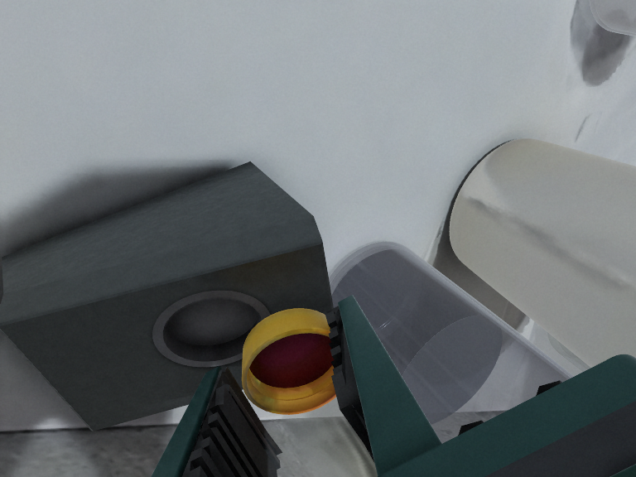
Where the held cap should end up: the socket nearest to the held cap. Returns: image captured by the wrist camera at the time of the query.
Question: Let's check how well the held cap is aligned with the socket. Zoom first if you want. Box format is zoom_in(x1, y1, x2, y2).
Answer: zoom_in(60, 90, 420, 450)
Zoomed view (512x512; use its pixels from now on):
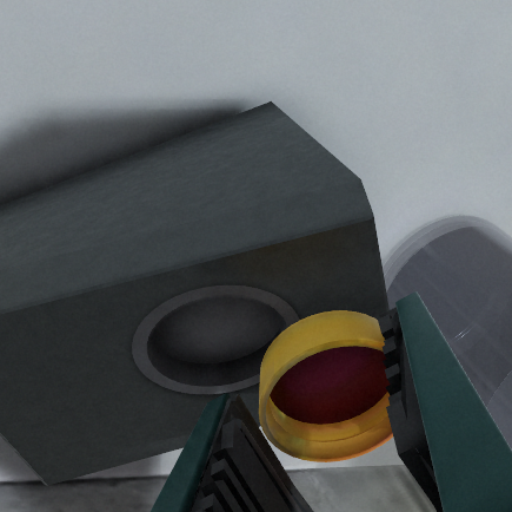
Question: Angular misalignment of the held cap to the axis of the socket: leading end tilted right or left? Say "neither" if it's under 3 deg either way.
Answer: neither
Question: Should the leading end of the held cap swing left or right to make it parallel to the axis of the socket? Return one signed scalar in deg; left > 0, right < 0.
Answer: 0
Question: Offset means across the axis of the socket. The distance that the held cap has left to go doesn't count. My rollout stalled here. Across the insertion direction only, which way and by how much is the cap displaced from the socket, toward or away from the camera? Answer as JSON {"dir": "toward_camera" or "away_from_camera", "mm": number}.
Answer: {"dir": "toward_camera", "mm": 11}
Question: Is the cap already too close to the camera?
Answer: Yes
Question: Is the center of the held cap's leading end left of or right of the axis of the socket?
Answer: right
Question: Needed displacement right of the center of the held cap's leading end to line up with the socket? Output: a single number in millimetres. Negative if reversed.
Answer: -20
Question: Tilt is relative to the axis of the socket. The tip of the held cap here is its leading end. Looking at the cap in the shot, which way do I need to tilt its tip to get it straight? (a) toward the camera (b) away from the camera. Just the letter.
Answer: a
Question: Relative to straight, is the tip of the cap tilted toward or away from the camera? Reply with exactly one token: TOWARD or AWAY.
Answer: AWAY
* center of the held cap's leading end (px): (330, 364)
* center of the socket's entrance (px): (219, 343)
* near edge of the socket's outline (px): (208, 297)
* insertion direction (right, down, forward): [-0.23, -0.65, 0.73]
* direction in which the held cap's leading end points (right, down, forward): [-0.22, -0.48, 0.85]
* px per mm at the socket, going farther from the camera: 3.2
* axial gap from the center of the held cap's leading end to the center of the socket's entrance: 18 mm
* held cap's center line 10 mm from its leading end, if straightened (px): (341, 412)
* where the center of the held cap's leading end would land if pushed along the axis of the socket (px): (312, 288)
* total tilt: 12 deg
